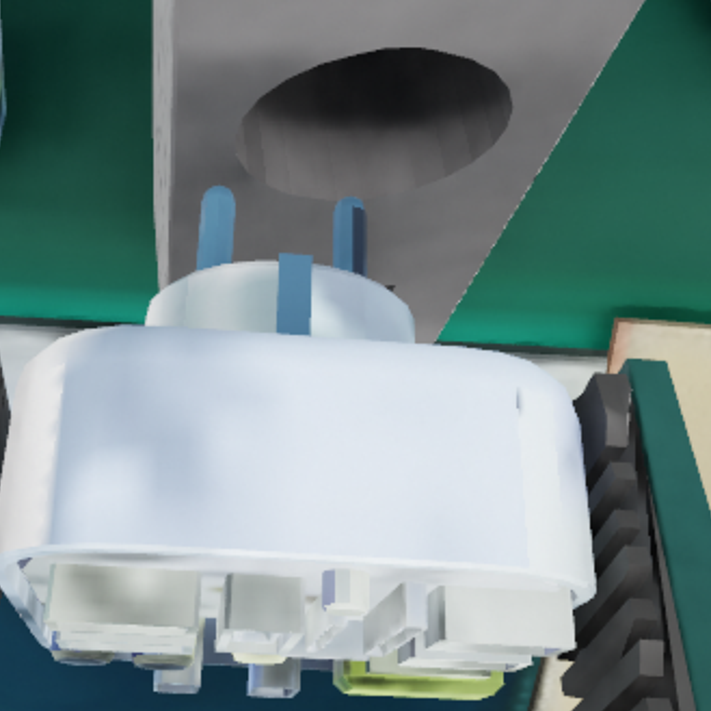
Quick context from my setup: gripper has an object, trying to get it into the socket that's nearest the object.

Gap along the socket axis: 5.9 mm
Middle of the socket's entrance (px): (373,132)
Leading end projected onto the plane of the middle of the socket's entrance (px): (280,159)

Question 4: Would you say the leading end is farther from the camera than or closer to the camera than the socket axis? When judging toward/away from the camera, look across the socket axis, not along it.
Farther
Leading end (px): (285,194)
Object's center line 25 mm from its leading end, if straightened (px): (306,357)
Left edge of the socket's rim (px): (234,154)
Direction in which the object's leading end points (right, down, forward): [0.03, -0.87, 0.49]

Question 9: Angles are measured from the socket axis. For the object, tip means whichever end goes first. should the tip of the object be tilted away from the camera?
no

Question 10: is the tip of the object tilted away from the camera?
yes

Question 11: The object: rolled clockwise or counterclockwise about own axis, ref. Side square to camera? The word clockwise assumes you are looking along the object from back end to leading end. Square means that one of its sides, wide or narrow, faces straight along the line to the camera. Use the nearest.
Clockwise

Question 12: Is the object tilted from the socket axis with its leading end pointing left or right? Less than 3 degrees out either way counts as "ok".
Right

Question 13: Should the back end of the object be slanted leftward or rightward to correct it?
It should be slanted rightward.
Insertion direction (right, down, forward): [-0.11, -0.88, 0.46]
